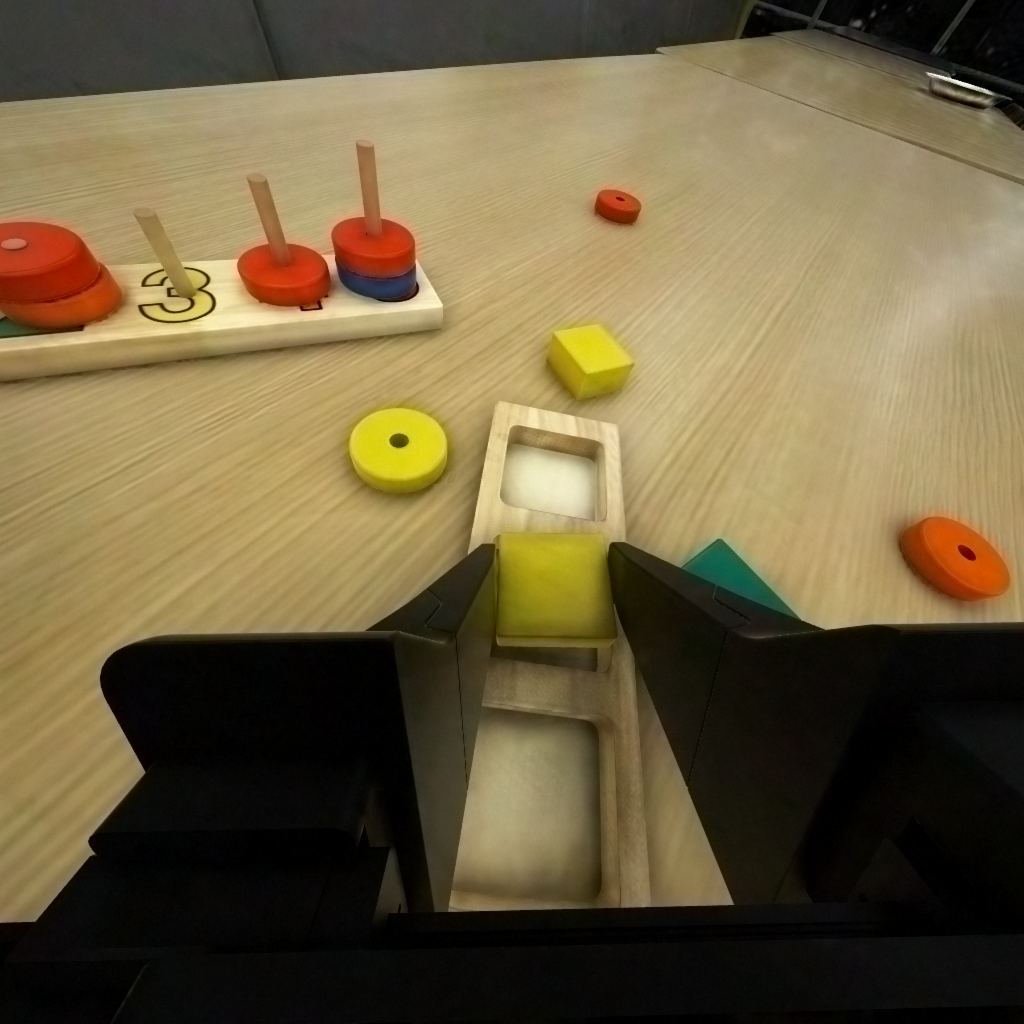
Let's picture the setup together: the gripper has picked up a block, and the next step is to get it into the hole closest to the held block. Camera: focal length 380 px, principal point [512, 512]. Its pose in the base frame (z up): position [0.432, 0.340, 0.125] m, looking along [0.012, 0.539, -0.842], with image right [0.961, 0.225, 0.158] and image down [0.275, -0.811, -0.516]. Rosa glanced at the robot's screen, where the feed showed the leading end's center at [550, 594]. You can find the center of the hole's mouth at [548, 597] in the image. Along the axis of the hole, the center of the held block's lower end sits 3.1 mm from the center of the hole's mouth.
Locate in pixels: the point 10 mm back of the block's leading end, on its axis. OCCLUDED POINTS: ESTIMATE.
[554, 581]
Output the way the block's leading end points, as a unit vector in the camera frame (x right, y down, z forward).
[-0.01, 0.55, 0.83]
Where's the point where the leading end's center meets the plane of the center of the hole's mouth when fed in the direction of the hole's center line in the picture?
[548, 597]
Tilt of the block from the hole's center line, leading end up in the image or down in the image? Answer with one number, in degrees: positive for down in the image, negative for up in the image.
2
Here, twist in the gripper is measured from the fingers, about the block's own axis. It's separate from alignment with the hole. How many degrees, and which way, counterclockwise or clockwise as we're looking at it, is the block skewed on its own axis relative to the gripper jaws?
2 degrees clockwise
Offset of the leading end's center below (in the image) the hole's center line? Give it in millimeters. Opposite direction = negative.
0.0
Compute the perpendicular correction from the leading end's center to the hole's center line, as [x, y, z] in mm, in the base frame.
[0.0, 0.0, 0.0]
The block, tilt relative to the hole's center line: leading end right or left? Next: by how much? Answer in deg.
Right, 9°
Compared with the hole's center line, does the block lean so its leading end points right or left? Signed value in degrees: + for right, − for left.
9
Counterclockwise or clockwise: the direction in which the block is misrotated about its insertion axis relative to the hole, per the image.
counterclockwise
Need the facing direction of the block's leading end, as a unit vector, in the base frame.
[0.16, 0.00, -0.99]
